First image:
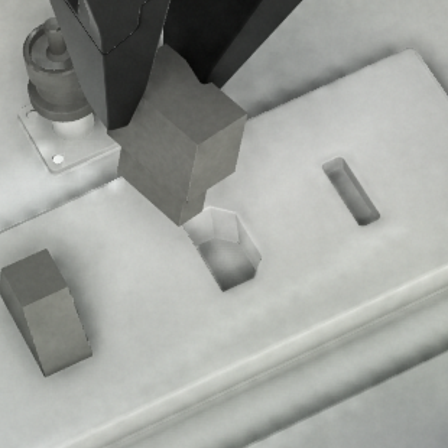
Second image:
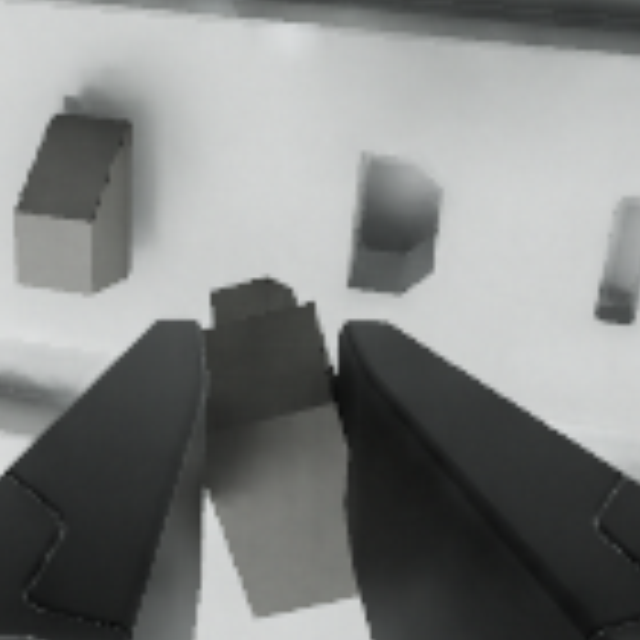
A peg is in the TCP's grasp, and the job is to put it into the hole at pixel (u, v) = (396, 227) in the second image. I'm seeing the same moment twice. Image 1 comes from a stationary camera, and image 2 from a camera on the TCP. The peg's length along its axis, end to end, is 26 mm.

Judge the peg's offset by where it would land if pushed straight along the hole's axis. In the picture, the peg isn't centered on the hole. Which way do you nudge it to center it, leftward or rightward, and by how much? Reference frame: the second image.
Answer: Rightward, 10 mm
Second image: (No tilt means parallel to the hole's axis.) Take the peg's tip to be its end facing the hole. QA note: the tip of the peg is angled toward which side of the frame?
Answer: Left
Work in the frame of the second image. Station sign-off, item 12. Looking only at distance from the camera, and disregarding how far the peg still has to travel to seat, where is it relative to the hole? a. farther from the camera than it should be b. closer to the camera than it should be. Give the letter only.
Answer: a
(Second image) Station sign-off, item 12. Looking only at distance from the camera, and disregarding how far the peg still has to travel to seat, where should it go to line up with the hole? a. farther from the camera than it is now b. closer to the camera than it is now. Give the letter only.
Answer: b
